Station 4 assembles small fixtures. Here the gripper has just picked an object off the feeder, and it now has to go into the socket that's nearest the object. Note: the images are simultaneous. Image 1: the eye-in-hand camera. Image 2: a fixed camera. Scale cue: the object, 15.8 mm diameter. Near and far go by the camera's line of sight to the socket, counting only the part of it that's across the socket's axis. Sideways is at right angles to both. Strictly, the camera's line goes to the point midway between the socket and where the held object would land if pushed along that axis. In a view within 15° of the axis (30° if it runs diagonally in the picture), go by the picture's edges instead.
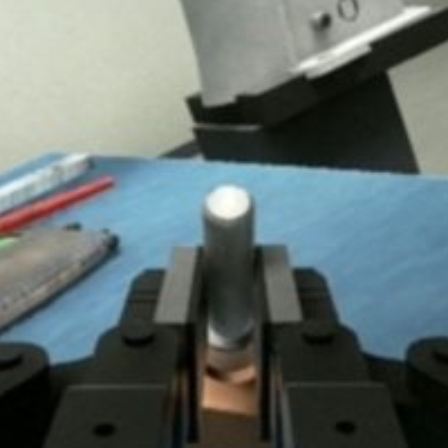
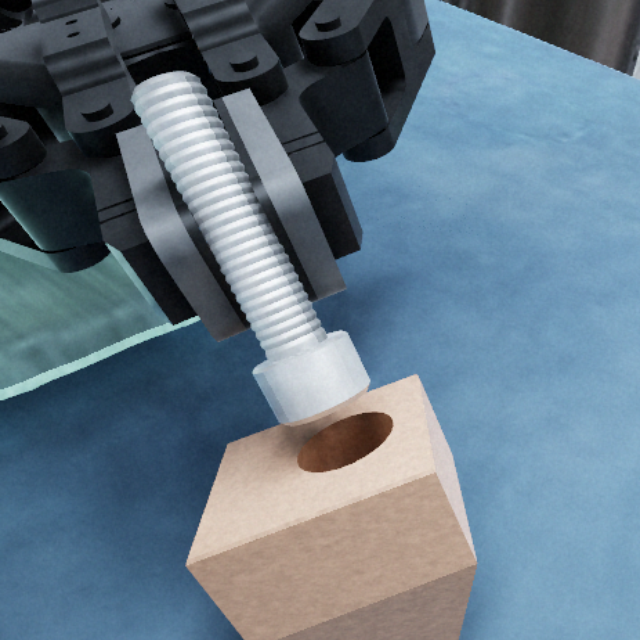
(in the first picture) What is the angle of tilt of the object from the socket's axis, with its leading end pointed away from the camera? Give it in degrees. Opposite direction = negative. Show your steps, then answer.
Leading end at (231, 343)
30 mm back along its center line: (229, 265)
If it were straight, that would be at (230, 243)
The difference has a component of 20.2 px closer to the camera
At about 3.25 px/mm, that's 20.2 / 3.25 = 6.2 mm
Its rear end leans asin(6.2 / 30) = 12° that way, so its leading end points farther from the camera
Answer: 12

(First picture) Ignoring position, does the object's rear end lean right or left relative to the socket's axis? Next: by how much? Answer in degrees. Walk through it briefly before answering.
Leading end at (231, 343)
30 mm back along its center line: (229, 265)
If it were straight, that would be at (230, 243)
The difference has a component of 0.9 px left
At about 4.93 px/mm, that's 0.9 / 4.93 = 0.2 mm
Its rear end leans asin(0.2 / 30) = 0° that way
Answer: 0 degrees

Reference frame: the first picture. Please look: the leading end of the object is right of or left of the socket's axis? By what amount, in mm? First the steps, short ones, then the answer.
Leading end at (231, 343), socket at (231, 354)
Gap along the axis ≈ 6.1 mm
Pushed straight in, it lands at (231, 360)
Its miss has a component of 0.2 px left
Scale that way ≈ 4.27 px/mm
Offset = 0.2 / 4.27 = 0.0 mm
Answer: 0.0 mm

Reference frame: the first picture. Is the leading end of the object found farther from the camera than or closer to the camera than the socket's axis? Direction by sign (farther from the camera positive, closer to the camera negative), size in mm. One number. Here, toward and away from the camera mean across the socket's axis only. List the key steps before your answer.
The first picture: leading end at (231, 343), socket at (231, 354)
The second picture: leading end at (327, 405), socket at (345, 440)
Let g be the gap along the axis, d the offset away from the first picture's camera, and s the offset to the right in the first picture
s ≈ -0.1 mm
In the first picture it looks 2.6 mm out along the axis: 0.66 g + 0.75 d = 2.6
In the second picture it looks 6.3 mm out along the axis: 0.9 g - 0.43 d + 0.02 s = 6.3
Solving: g = 6.1 mm, d = -1.9 mm
Answer: -1.9

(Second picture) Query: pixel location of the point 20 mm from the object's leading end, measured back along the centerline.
(268, 289)

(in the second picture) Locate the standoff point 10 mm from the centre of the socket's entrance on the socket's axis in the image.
(318, 389)

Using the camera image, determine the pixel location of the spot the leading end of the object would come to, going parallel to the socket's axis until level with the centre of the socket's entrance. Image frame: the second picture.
(343, 435)
